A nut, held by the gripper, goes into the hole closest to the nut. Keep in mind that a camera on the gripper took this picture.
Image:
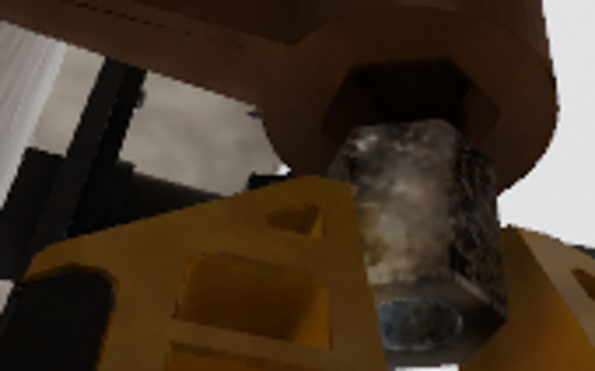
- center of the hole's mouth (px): (410, 120)
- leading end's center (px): (408, 172)
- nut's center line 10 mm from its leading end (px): (409, 249)
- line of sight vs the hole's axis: 46°
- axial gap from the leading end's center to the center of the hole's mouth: 3 mm
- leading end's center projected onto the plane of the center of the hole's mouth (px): (408, 155)
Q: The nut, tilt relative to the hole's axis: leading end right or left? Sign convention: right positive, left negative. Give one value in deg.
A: -1
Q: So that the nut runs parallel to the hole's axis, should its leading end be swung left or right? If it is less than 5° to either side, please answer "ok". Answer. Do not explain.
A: ok
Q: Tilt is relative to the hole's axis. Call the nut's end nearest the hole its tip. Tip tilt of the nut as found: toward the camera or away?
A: As found, the tip is tilted 4° toward the camera.
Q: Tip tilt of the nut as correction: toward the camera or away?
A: As correction, the tip should be tilted 4° away from the camera.
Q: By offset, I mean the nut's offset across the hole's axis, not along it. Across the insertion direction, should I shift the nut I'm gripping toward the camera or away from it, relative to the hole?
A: I should shift it toward the camera.
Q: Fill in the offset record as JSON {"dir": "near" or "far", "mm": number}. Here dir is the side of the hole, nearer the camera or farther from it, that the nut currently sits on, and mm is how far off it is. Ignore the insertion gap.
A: {"dir": "far", "mm": 6}
